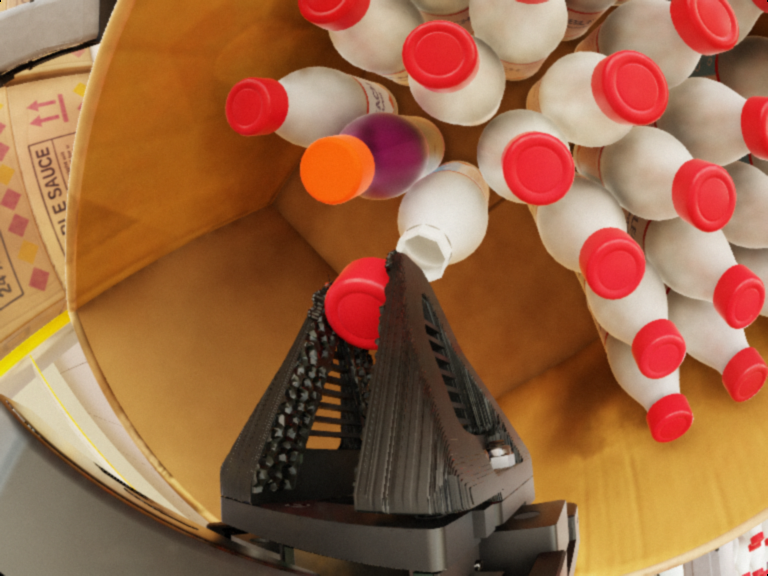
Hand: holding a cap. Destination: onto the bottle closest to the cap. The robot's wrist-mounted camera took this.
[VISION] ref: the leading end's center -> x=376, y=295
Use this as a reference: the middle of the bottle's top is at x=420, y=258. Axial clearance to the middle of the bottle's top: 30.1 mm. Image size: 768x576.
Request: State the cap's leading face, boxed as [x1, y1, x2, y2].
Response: [338, 257, 417, 328]

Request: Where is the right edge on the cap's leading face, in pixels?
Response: x=417, y=300

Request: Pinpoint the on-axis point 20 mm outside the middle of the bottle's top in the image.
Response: x=408, y=279

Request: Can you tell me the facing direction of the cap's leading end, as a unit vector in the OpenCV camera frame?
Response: [0.28, -0.49, 0.83]

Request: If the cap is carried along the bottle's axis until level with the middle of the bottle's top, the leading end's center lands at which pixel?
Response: x=399, y=262

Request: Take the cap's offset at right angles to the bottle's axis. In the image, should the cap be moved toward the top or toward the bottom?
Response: Top

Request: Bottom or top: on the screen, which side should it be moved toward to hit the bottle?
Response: top

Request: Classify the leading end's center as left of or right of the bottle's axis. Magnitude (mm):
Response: left, 9 mm

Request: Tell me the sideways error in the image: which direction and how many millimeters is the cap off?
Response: Left, 9 mm

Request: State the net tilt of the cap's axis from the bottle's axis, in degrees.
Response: 3°
